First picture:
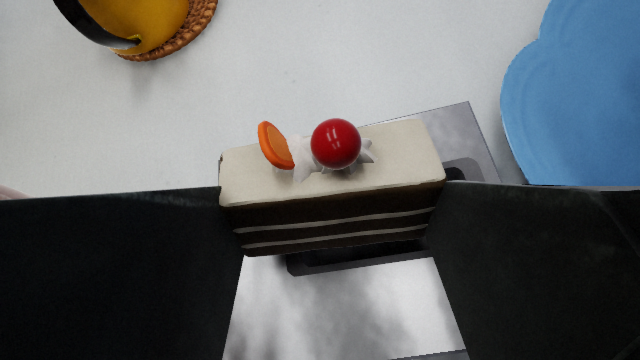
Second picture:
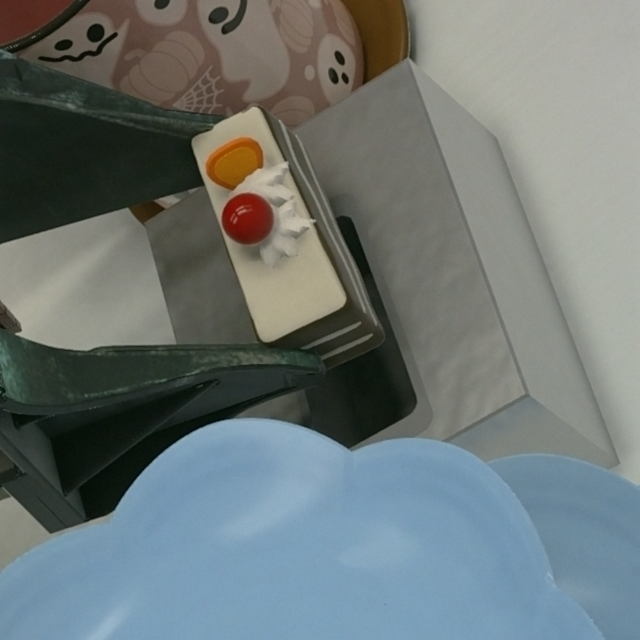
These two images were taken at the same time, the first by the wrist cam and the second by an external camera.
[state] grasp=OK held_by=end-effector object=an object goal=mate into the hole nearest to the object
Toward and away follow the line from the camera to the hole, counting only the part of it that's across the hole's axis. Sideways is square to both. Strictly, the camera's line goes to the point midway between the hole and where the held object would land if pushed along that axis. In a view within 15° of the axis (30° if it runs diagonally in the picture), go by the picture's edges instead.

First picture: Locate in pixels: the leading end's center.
(330, 219)

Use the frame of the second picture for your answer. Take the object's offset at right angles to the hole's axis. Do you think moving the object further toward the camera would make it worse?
No

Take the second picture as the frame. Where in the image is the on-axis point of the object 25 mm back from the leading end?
(275, 232)

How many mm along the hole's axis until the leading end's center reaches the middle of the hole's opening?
9.2 mm

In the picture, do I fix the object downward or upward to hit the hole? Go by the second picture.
Fix it downward in the picture.

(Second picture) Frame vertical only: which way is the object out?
Toward the top

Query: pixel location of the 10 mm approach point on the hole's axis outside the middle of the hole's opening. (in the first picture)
(382, 210)

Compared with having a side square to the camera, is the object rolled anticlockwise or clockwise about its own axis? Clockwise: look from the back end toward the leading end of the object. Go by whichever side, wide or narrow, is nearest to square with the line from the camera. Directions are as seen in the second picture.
clockwise

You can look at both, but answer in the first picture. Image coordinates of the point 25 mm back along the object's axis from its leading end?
(328, 180)

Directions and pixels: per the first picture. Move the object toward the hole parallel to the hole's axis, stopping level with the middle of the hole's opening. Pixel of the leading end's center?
(334, 226)

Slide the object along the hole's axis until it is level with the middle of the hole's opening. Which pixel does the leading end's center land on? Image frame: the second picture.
(323, 275)

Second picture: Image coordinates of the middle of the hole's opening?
(339, 333)

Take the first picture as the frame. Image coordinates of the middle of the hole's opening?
(383, 218)

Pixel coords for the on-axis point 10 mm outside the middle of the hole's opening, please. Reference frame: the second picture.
(319, 319)

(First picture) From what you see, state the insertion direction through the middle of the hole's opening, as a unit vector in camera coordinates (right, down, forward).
[0.22, 0.41, 0.89]

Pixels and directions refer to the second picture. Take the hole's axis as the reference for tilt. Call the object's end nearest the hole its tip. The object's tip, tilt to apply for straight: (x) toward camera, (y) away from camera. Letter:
x

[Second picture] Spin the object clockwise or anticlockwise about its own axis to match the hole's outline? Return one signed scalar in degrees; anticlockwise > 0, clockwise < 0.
0

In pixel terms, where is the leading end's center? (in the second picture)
(306, 262)
